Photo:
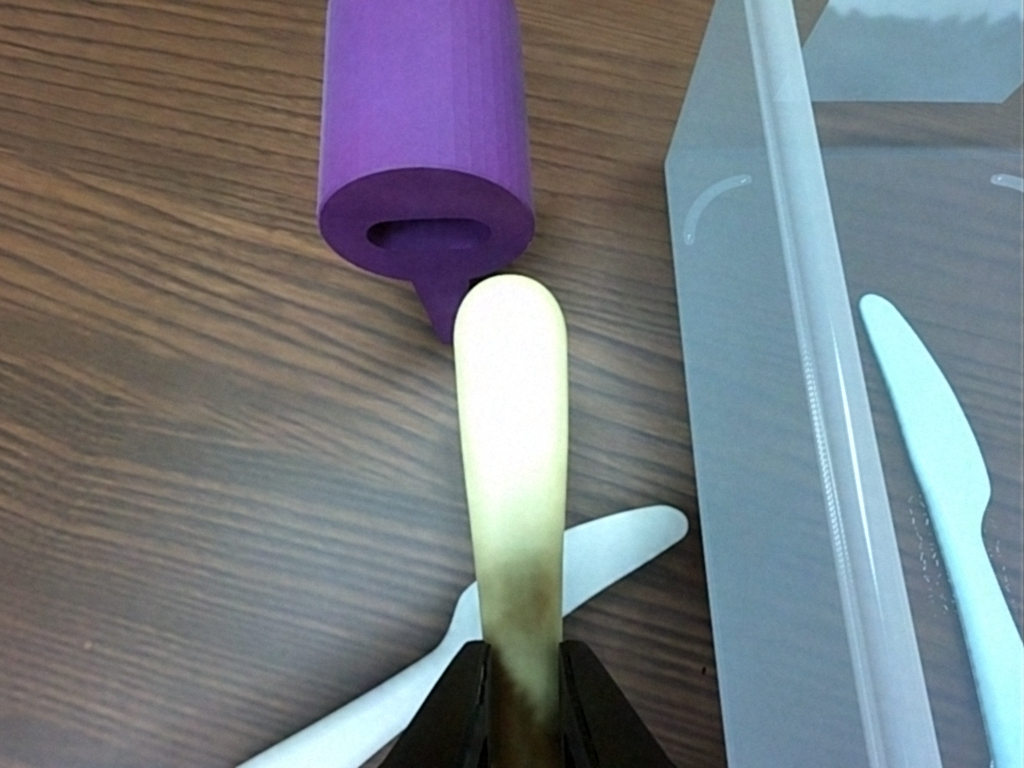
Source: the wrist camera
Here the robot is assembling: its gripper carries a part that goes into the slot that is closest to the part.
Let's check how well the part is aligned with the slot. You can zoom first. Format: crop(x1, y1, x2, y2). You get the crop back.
crop(280, 10, 870, 600)
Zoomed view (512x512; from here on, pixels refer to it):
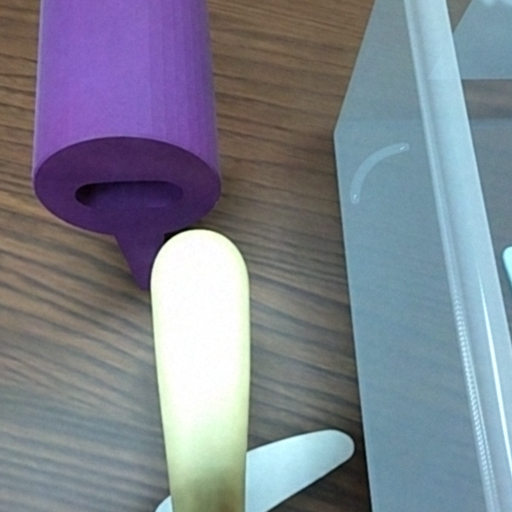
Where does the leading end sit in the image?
(197, 232)
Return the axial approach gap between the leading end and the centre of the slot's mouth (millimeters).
12
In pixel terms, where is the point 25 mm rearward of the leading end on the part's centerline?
(202, 332)
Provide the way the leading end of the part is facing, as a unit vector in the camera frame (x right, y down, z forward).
[-0.05, -0.96, 0.29]
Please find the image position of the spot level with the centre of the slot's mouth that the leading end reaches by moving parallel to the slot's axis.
(194, 187)
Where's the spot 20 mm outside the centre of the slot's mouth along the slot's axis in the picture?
(130, 270)
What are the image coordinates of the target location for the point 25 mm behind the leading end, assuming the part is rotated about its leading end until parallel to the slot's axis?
(203, 333)
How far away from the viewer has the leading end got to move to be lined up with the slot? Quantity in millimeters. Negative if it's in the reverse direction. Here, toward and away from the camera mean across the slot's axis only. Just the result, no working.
3
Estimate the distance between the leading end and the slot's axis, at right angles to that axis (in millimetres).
16
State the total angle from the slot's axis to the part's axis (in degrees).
0.9
